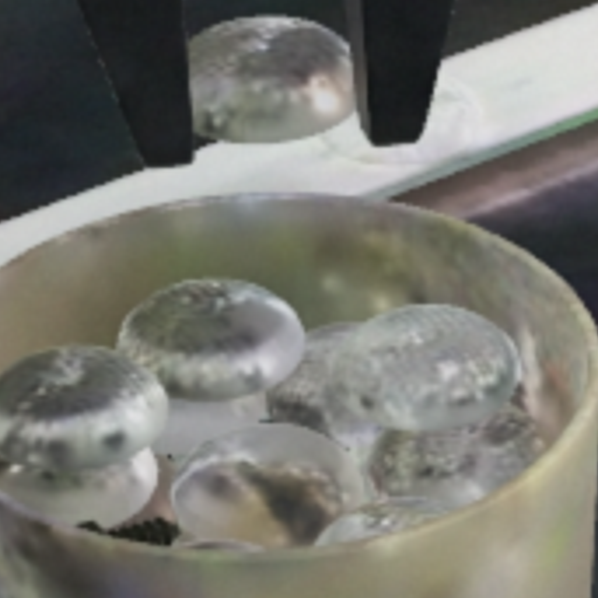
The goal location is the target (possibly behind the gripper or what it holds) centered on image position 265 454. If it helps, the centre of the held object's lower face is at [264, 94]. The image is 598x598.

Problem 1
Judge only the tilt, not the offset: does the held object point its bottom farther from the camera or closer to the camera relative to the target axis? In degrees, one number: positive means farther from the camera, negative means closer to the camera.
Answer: 0
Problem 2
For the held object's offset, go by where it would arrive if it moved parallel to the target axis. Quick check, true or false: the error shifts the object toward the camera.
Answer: True
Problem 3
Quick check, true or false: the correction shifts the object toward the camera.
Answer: False
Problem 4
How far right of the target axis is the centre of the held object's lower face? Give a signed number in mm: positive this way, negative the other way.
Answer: 1.3
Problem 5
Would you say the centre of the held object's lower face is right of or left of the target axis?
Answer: Right
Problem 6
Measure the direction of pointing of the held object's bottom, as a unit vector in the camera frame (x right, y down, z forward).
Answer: [0.04, 0.83, 0.55]
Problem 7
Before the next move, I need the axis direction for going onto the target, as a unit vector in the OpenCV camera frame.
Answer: [0.03, 0.84, 0.55]
